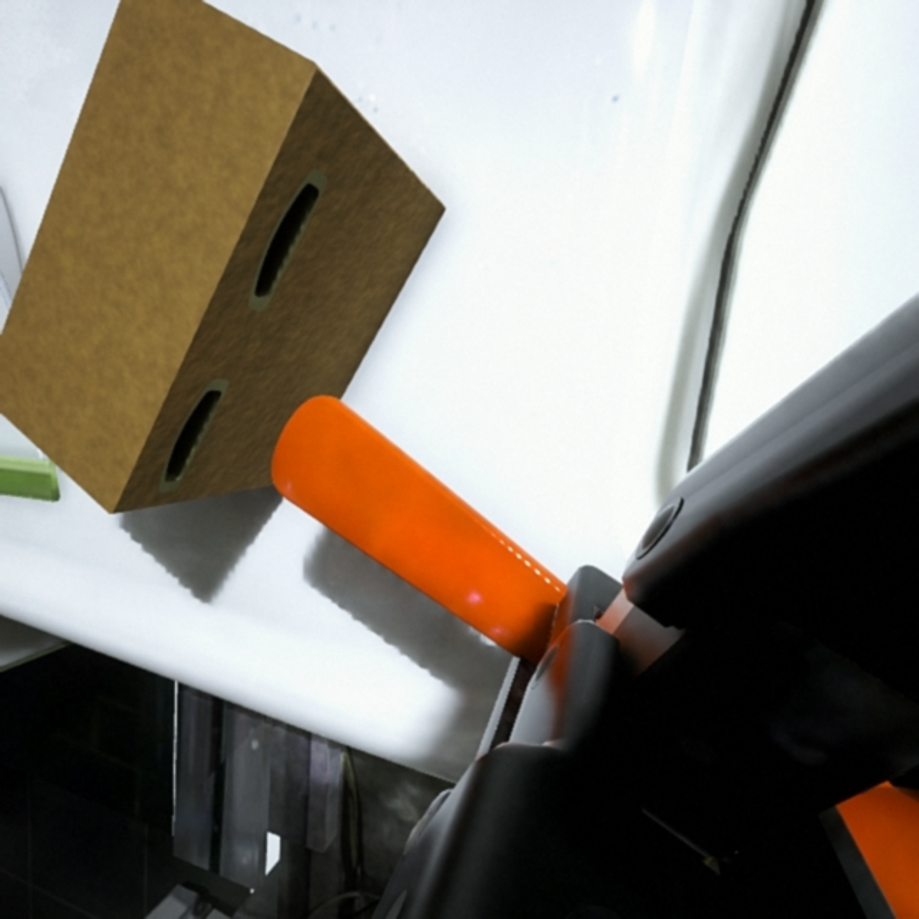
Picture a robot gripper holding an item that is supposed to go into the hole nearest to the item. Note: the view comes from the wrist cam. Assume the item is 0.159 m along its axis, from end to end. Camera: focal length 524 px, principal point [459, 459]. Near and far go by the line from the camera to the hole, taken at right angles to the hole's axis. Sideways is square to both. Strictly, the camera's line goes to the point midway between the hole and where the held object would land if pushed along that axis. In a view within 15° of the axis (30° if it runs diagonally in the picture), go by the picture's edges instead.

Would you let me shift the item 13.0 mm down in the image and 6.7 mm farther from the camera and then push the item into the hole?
Yes. It's already straight, so go ahead.
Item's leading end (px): [286, 431]
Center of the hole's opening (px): [189, 437]
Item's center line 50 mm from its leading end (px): [492, 585]
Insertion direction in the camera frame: [-0.79, -0.57, 0.23]
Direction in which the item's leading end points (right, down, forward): [-0.80, -0.56, 0.21]
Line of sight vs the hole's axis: 54.4 deg
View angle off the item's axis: 61.2 deg
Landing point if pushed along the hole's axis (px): [218, 378]
